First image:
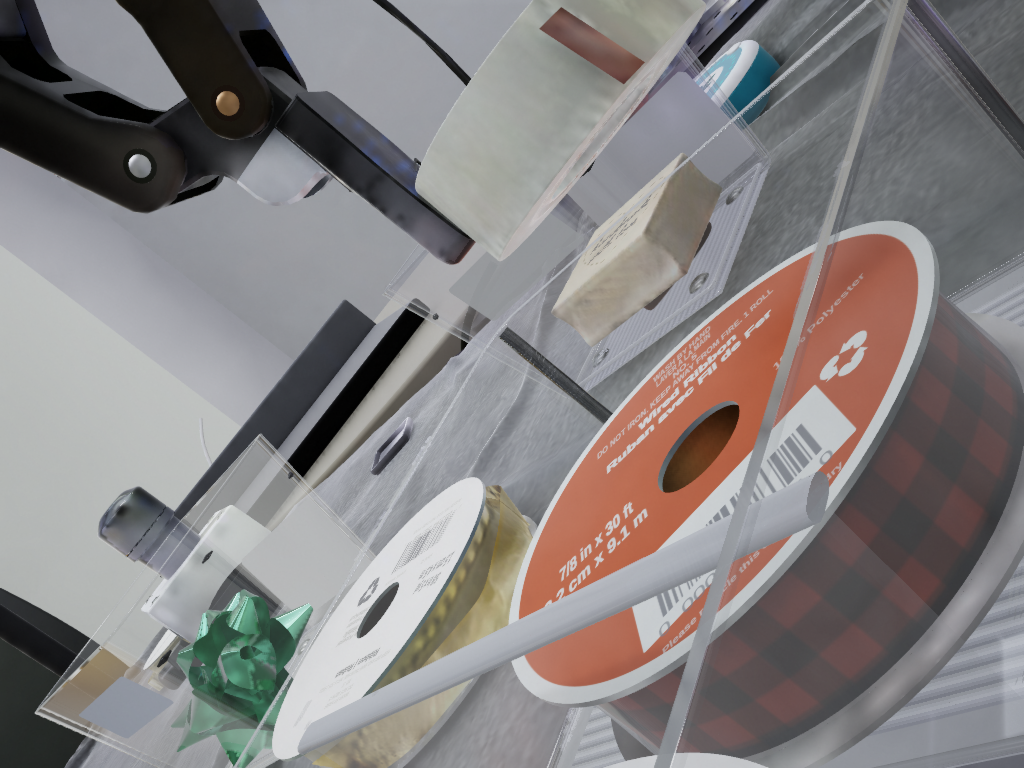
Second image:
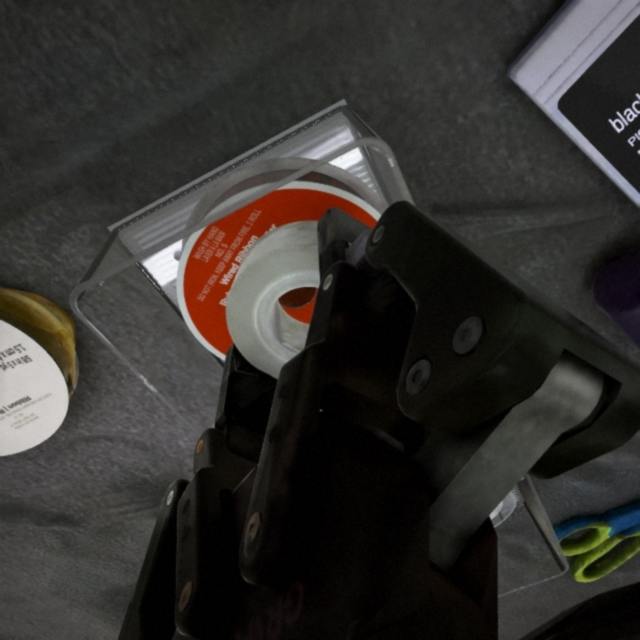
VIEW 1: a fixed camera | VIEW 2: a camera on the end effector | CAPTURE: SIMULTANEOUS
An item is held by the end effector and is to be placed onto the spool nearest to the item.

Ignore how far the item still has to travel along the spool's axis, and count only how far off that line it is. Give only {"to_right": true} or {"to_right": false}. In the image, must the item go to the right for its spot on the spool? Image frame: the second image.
{"to_right": false}

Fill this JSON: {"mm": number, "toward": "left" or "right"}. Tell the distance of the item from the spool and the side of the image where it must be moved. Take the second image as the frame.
{"mm": 9.5, "toward": "left"}

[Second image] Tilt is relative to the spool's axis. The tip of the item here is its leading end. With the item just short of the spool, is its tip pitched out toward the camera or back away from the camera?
Back away from the camera

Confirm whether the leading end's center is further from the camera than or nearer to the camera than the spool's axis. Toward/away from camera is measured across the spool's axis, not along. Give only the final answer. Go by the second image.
Nearer

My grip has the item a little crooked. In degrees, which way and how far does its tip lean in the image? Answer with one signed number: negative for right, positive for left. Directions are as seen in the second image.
-9°

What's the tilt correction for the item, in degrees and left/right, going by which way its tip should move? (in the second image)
9° left
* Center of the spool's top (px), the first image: [696, 445]
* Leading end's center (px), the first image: [602, 136]
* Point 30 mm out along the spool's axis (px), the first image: [564, 335]
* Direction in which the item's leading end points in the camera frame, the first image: [0.77, 0.64, 0.02]
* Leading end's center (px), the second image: [320, 293]
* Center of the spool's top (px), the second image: [294, 290]
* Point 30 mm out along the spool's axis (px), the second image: [300, 333]
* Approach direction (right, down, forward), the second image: [-0.12, -0.60, 0.79]
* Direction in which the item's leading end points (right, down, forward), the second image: [0.06, -0.55, 0.83]
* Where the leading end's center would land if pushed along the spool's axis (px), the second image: [307, 230]
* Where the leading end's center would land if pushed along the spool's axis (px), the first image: [799, 311]

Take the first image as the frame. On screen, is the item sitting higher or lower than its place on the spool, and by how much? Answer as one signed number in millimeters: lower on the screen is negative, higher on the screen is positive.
+28.7 mm
